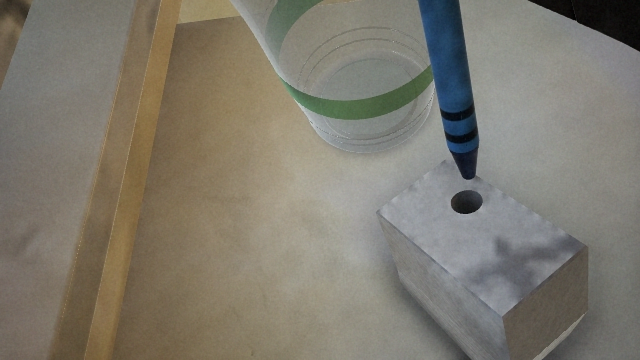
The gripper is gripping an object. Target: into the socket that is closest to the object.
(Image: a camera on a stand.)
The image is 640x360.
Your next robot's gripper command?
Shift the object 2.0 mm left and 1.6 mm away from the camera. Then push it straight in.
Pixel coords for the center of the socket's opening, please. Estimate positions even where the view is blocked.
(466, 201)
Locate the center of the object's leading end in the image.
(469, 175)
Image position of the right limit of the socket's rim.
(482, 198)
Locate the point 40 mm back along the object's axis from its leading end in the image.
(446, 49)
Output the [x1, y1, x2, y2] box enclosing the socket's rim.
[450, 190, 482, 214]
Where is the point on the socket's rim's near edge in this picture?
(468, 213)
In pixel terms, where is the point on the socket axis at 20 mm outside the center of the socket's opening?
(455, 150)
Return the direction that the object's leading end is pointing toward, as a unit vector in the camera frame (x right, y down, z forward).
[0.30, 0.67, 0.68]
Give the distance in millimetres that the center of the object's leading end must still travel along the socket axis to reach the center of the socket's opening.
11.6 mm
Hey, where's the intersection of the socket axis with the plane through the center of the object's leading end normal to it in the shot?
(460, 173)
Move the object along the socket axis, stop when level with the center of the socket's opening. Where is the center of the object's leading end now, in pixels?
(474, 204)
